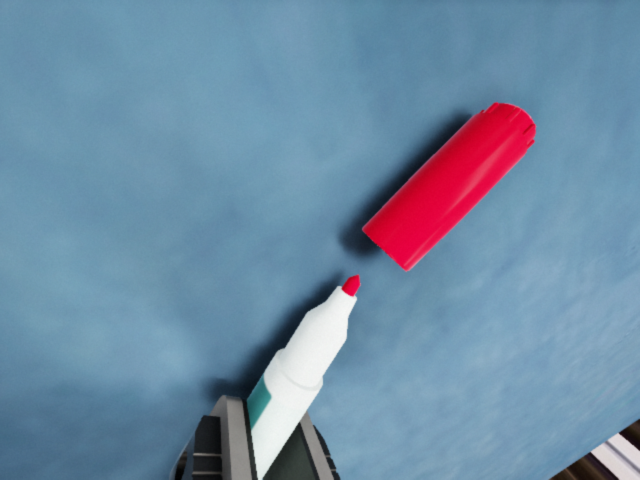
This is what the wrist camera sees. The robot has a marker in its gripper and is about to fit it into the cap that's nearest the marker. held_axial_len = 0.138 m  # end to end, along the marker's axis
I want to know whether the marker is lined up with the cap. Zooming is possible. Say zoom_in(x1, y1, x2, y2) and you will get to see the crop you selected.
zoom_in(230, 190, 420, 380)
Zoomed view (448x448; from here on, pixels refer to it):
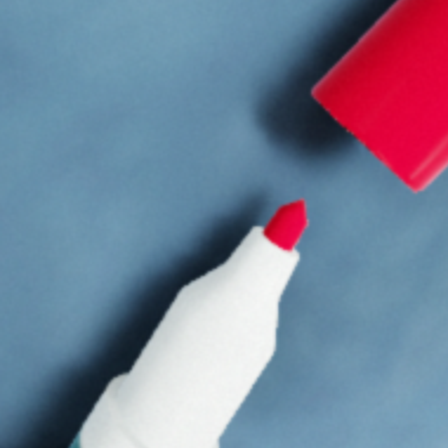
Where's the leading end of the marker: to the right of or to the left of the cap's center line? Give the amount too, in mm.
Left, 0.2 mm
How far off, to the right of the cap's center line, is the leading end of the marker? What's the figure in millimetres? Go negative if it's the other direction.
-0.2
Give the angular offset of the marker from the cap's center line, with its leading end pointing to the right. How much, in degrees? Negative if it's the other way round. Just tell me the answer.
-12.1
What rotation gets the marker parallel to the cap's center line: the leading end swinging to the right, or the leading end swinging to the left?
Right
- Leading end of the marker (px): (304, 198)
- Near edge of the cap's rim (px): (362, 142)
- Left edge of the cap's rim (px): (317, 100)
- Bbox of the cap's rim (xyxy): [317, 100, 408, 185]
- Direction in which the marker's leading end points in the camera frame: [0.52, -0.85, -0.09]
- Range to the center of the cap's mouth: 7.4 cm
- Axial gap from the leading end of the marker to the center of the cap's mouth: 10.0 mm
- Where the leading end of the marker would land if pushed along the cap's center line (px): (360, 141)
